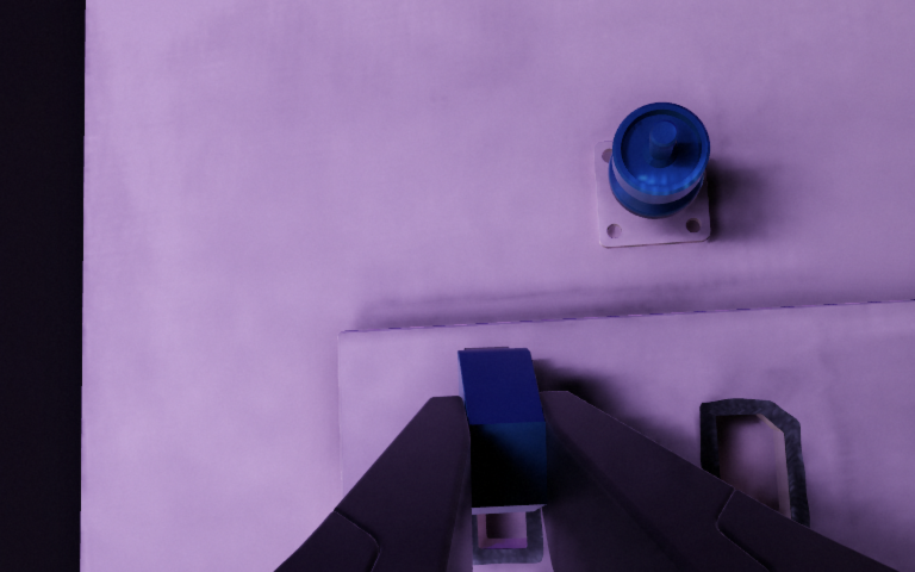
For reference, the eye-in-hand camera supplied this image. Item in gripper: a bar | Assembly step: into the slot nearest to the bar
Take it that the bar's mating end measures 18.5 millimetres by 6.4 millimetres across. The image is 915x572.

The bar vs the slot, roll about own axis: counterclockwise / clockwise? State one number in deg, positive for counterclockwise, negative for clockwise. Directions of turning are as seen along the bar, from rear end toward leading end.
-1.4

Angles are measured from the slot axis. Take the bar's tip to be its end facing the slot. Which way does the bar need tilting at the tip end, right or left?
Right

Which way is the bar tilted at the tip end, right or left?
Left

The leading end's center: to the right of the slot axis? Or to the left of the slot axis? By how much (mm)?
left, 0.6 mm

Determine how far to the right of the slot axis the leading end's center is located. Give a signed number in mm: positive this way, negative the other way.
-0.6

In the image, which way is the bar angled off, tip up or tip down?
Tip up

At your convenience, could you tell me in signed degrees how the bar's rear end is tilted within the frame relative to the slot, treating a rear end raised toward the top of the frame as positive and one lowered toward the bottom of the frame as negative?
-11.9°

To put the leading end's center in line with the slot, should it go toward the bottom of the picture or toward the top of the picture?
down

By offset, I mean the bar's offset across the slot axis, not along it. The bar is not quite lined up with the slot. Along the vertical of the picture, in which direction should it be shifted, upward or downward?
Downward

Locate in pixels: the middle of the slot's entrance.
(499, 483)

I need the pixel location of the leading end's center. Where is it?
(488, 410)

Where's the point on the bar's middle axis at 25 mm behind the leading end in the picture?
(507, 463)

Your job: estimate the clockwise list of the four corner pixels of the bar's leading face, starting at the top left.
(464, 348), (508, 346), (512, 472), (468, 474)

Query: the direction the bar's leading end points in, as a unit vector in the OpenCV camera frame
[-0.05, -0.10, 0.99]

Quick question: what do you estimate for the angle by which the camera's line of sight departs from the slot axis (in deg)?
9.7 degrees

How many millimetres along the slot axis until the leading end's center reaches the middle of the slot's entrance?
Can't tell exactly from nearly end-on: roughly 3 to 17 mm. A look from the side would settle it.

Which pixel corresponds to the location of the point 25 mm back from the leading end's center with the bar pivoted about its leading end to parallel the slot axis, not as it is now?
(458, 417)

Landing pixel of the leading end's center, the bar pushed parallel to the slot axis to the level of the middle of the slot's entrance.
(495, 408)

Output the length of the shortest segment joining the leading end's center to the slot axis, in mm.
11.2 mm
